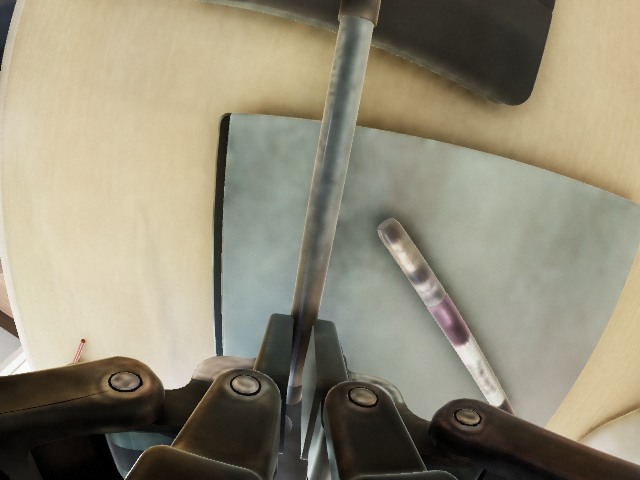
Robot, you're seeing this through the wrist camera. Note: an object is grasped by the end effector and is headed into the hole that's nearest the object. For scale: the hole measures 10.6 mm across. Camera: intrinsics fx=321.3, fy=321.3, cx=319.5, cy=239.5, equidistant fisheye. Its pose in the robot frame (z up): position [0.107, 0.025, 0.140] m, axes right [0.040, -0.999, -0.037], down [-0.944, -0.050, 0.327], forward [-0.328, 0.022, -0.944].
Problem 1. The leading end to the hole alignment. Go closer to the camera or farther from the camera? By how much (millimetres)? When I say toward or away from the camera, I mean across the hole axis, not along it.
closer, 2.3 mm
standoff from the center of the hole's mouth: 18.7 mm

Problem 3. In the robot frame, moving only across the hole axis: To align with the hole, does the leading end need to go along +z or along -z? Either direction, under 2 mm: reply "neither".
+z

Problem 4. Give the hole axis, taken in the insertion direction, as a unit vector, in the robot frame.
[-0.96, 0.00, -0.28]
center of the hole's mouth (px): (278, 424)
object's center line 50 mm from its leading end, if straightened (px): (280, 300)

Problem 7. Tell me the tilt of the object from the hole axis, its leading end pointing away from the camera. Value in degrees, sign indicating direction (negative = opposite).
-12.8

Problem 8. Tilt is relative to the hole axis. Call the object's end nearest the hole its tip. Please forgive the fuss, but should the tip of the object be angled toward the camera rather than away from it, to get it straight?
No
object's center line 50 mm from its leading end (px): (311, 272)
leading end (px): (289, 397)

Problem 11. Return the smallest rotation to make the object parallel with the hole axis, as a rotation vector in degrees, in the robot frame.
[-2, -15, 7]
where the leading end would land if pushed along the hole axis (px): (291, 417)
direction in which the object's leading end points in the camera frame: [-0.17, 0.92, 0.35]
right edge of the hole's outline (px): (292, 423)

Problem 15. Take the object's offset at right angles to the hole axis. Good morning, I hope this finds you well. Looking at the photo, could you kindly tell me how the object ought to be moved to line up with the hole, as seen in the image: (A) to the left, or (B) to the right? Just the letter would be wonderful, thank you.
A
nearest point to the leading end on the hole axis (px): (274, 405)
